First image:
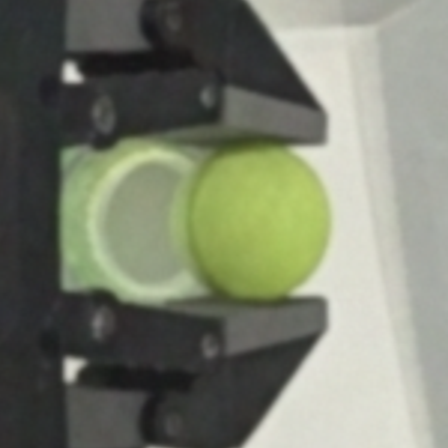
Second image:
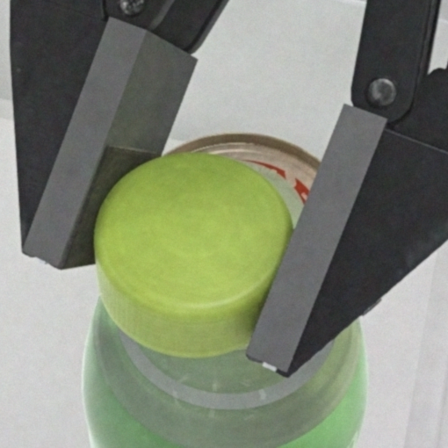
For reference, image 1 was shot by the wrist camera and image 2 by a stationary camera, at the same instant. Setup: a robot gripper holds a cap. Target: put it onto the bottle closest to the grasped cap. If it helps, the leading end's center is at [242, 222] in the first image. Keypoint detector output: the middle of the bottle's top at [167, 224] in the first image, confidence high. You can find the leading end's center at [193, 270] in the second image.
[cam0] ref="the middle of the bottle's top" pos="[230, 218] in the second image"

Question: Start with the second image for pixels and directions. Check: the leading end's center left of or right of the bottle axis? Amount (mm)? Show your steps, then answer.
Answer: Leading end at [193, 270], bottle at [230, 218]
Gap along the axis ≈ 4.6 mm
Pushed straight on, it lands at [193, 285]
Its miss has a component of 35.3 px left
Scale that way ≈ 6.1 px/mm
Offset = 35.3 / 6.1 = 5.8 mm
So: left, 5.8 mm
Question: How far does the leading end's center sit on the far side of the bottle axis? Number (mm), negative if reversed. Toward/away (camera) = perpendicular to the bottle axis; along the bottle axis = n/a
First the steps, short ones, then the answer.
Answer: The second image: leading end at [193, 270], bottle at [230, 218]
The first image: leading end at [242, 222], bottle at [167, 224]
Let g be the gap along the axis, d the offset away from the second image's camera, and s the offset to the right in the second image
s ≈ -5.8 mm
In the second image it looks -8.3 mm out along the axis: 0.58 g + 0.82 d + 0.03 s = -8.3
In the first image it looks 15.1 mm out along the axis: 0.23 g - 0.86 d - 0.46 s = 15.1
Solving: g = 4.7 mm, d = -13.2 mm
So: -13.2
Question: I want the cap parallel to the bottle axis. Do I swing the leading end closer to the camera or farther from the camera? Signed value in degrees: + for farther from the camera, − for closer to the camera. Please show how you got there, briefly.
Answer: If it were straight, the cap would be seen about 32° from end-on
It's seen about 32° from end-on
Its rear end leans 32 - 32 = 0°
So: 0
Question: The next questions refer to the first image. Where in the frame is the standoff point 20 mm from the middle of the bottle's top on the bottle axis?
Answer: [192, 225]
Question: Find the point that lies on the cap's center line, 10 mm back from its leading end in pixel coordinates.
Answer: [259, 221]
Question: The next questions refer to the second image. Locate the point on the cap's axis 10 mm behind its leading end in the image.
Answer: [194, 234]
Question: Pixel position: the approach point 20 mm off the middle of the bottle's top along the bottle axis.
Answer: [233, 142]
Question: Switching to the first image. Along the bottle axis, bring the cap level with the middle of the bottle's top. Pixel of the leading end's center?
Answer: [235, 221]
